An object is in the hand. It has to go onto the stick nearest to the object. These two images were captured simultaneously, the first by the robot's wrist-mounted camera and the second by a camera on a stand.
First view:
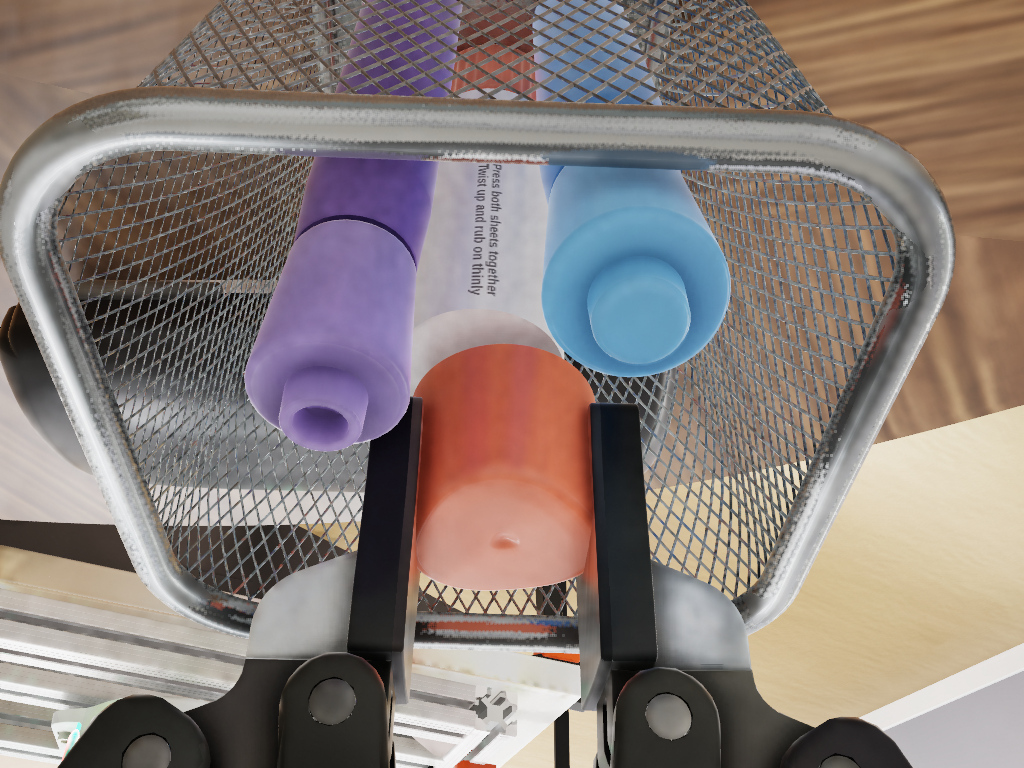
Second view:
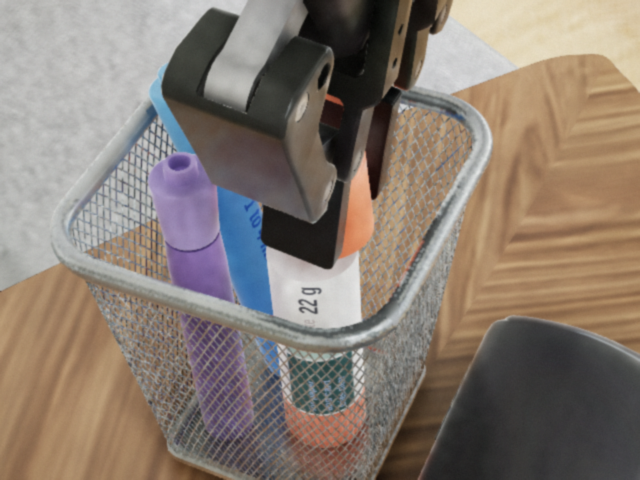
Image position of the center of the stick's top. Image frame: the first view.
(479, 372)

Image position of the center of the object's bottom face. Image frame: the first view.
(503, 411)

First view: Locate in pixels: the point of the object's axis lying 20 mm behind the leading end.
(504, 515)

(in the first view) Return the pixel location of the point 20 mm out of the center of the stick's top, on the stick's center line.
(474, 474)

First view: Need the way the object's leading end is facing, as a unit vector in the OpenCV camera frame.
[-0.01, -0.70, 0.72]

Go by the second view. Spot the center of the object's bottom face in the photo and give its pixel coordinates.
(324, 227)

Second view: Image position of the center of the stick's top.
(312, 248)

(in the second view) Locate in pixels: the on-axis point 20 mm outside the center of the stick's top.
(307, 196)

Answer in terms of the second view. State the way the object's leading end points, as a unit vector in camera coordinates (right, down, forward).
[0.08, 0.73, 0.68]

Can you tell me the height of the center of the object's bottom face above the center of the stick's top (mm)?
6 mm

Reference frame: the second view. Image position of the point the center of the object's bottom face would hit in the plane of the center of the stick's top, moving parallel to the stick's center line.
(325, 241)

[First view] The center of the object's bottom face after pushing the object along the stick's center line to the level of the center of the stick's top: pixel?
(504, 384)

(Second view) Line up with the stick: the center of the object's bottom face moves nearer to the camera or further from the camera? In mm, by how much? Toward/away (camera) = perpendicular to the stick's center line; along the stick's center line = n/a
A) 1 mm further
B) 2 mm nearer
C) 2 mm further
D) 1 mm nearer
B

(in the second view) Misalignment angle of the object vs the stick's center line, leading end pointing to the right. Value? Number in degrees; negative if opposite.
1

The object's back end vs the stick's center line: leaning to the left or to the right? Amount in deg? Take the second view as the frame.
left, 1°

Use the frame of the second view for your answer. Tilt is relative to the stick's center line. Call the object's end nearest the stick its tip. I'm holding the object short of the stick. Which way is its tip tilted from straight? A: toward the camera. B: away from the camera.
A

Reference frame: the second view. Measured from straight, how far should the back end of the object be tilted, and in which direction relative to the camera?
2°, toward the camera
